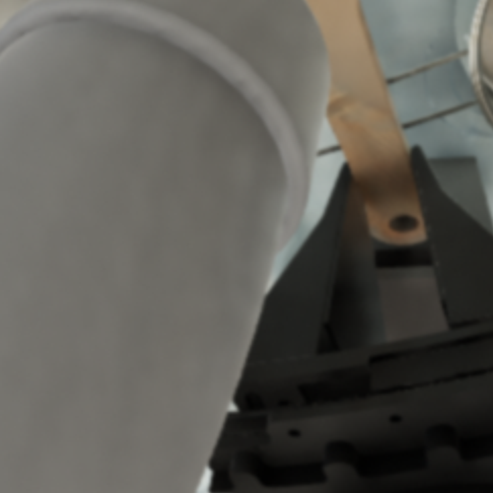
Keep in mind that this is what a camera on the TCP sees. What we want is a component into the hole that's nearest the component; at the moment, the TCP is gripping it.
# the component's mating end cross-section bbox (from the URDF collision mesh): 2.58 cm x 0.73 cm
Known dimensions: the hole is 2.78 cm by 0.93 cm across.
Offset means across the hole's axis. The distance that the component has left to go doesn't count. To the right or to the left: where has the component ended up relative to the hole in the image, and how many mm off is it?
To the left, 1 mm
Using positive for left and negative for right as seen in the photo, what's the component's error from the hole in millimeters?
+1 mm
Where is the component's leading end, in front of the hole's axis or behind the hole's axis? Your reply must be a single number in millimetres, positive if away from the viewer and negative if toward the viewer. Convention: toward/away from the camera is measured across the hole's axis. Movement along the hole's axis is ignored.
5
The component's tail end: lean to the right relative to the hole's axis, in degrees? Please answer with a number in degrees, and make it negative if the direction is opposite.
-12.7
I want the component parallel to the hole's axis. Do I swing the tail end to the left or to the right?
right
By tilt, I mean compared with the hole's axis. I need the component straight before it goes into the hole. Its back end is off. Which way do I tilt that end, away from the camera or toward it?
Away from the camera.
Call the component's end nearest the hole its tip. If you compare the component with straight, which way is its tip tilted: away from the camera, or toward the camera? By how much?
Away from the camera, 16.3 degrees
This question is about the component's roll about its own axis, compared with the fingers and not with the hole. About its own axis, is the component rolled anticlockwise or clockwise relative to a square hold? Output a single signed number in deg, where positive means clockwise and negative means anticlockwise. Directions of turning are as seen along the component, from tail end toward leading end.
2.9
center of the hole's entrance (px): [415, 257]
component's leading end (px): [412, 235]
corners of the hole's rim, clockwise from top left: [374, 249], [454, 246], [457, 264], [374, 268]
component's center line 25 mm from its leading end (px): [395, 194]
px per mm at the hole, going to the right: 2.9
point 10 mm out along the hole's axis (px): [415, 235]
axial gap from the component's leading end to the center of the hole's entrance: 6 mm
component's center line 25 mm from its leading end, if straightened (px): [413, 177]
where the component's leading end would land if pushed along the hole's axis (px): [412, 248]
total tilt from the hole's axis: 20.5°
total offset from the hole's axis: 5 mm
